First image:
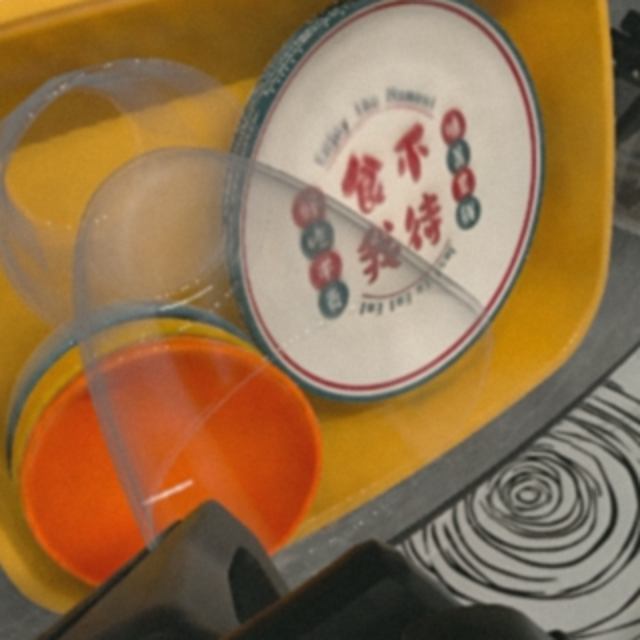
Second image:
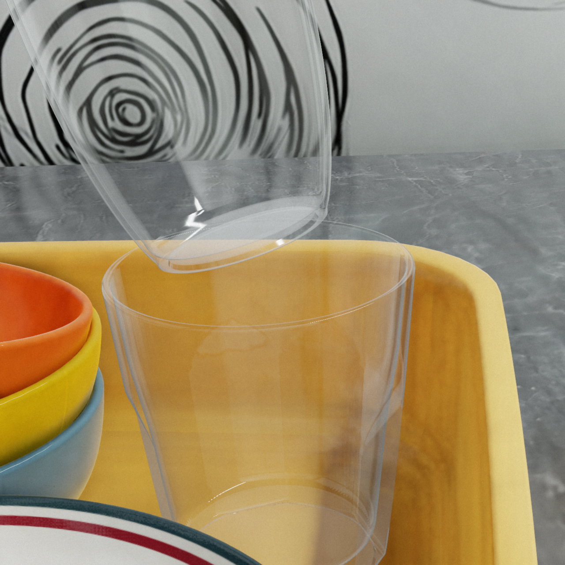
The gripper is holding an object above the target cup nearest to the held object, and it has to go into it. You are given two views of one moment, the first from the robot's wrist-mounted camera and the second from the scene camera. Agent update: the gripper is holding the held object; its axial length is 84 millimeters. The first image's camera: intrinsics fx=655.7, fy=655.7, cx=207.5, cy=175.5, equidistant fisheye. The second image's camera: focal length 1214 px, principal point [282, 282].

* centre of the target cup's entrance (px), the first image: [142, 210]
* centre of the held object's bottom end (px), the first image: [162, 226]
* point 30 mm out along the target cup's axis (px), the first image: [185, 241]
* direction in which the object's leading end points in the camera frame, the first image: [-0.42, -0.44, 0.80]
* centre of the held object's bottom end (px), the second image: [243, 239]
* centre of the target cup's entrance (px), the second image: [257, 267]
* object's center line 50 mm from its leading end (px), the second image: [181, 56]
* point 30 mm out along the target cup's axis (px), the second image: [250, 158]
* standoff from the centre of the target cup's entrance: 9 mm
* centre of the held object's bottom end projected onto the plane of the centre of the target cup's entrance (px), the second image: [245, 269]
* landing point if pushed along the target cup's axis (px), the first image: [151, 218]
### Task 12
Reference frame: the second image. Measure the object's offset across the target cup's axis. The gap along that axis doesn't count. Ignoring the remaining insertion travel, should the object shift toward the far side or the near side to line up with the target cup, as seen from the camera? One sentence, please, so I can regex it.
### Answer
It should shift toward the far side.
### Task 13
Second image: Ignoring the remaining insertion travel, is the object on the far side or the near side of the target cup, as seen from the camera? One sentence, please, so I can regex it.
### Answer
It is on the near side.
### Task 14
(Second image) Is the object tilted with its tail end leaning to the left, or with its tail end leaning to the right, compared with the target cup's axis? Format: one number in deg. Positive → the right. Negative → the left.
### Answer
-14.0
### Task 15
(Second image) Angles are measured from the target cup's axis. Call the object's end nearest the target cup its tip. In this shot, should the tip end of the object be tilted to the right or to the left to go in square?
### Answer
It should be tilted to the left.
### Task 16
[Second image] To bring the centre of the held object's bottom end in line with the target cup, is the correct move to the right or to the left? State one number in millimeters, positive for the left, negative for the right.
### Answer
-3
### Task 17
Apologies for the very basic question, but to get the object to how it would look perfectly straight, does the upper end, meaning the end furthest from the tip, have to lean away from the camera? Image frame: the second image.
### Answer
No
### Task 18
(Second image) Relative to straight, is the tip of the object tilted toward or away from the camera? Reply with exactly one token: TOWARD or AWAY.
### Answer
TOWARD
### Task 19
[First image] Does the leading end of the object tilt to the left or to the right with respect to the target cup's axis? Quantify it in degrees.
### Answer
left, 0.7°
